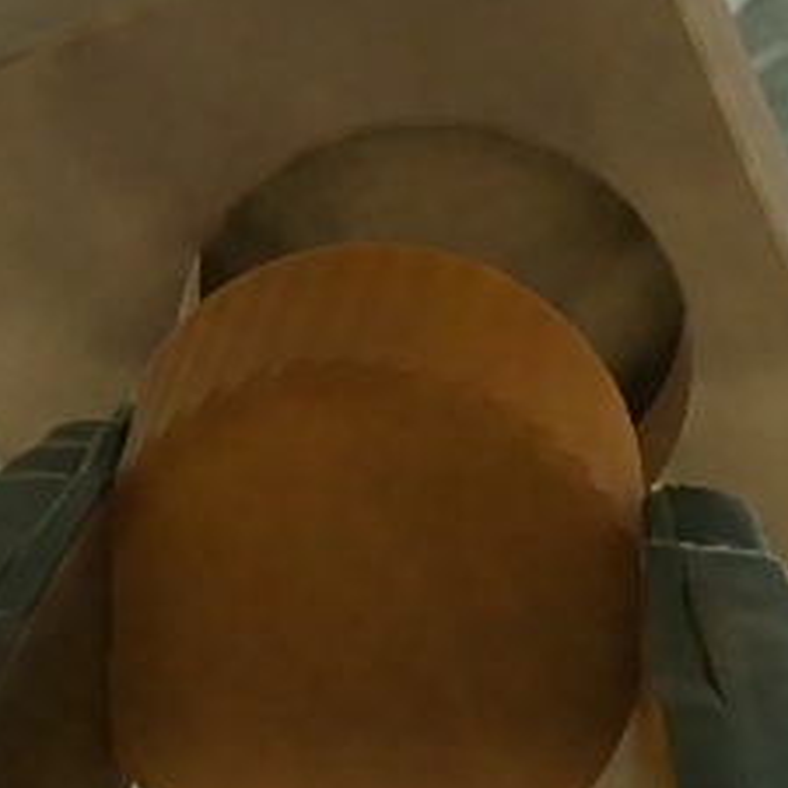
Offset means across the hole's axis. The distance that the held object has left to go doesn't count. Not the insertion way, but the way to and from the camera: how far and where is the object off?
3.0 mm too far from the camera
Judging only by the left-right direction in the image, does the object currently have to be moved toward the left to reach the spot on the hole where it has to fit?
No
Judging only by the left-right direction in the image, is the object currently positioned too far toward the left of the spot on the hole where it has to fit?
Yes
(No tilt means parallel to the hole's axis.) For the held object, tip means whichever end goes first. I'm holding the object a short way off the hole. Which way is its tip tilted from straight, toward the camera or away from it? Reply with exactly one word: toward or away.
away
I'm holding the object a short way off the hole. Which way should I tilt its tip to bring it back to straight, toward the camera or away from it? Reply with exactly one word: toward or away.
toward
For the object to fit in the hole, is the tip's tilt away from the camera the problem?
Yes
